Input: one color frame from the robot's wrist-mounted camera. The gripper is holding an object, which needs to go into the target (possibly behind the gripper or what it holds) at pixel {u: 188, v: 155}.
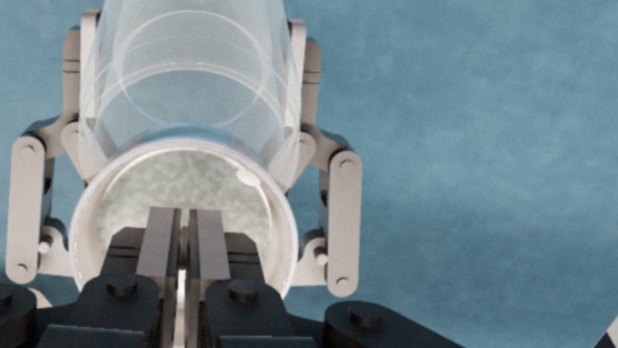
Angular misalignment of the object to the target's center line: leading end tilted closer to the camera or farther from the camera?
Farther

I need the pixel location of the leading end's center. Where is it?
[185, 214]

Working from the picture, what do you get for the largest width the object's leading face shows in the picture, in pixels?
191 px

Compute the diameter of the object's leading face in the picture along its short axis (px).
178 px

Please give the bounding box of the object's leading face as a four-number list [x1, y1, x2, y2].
[89, 122, 280, 301]

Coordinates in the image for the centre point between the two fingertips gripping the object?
[183, 263]

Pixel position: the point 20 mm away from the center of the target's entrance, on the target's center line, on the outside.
[186, 202]

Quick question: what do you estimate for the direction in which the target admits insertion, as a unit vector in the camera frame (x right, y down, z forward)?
[0.01, -0.57, 0.82]

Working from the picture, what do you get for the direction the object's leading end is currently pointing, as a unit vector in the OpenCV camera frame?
[0.00, -0.27, 0.96]

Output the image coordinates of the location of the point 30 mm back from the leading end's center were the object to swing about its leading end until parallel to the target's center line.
[181, 306]

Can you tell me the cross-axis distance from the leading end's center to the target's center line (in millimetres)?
0.3 mm
